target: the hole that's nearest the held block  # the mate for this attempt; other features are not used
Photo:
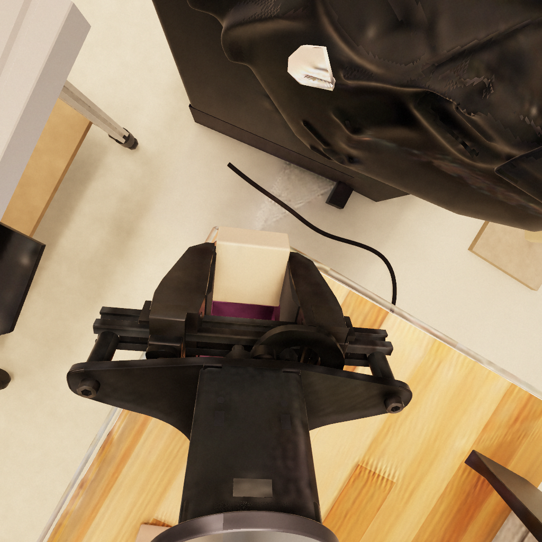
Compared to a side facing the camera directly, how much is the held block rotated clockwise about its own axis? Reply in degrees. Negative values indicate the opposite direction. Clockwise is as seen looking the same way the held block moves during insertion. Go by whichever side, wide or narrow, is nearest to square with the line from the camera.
-4.0
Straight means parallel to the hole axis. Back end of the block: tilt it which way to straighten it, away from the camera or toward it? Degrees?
Toward the camera, 7.3°
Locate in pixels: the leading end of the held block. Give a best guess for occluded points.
x=245, y=294
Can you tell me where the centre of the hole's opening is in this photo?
x=243, y=315
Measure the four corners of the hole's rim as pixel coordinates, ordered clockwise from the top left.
x=212, y=301, x=274, y=306, x=275, y=330, x=209, y=324
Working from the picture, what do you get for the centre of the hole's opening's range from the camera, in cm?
18.3 cm
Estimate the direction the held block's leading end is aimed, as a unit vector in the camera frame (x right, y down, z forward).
[-0.15, 0.82, 0.55]
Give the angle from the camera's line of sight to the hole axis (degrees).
41.7
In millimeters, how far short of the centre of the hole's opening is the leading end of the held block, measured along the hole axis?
13.9 mm
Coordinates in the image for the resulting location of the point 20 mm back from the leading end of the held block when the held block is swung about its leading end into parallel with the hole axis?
x=250, y=261
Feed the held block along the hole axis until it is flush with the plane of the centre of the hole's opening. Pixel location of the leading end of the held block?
x=243, y=314
